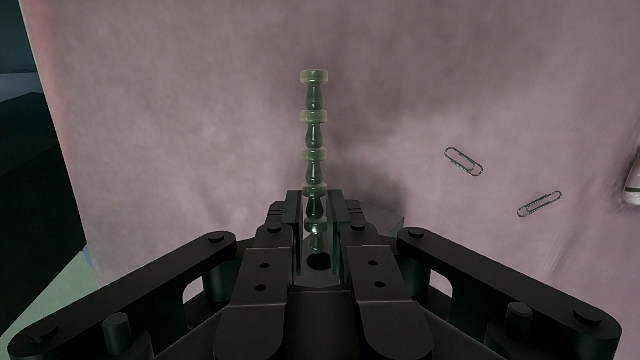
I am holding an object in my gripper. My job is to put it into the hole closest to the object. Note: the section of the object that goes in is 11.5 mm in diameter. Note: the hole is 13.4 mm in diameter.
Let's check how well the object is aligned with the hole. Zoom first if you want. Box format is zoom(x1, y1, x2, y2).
zoom(250, 120, 410, 280)
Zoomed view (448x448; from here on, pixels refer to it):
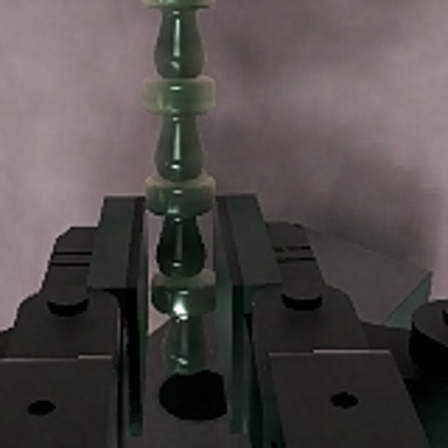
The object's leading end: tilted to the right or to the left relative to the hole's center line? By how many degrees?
1 degree right
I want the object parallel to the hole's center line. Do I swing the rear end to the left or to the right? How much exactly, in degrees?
1 degree right
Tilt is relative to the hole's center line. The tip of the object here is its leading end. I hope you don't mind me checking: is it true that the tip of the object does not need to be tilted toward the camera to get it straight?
Yes
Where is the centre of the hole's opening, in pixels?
[197, 394]
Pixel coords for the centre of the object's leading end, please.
[186, 368]
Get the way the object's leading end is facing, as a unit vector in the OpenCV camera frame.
[0.01, 0.97, 0.22]
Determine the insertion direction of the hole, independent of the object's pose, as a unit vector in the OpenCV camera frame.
[-0.01, 0.89, 0.45]
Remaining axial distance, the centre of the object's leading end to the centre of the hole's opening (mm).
5.6 mm
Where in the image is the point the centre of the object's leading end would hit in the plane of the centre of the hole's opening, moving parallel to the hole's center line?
[186, 394]
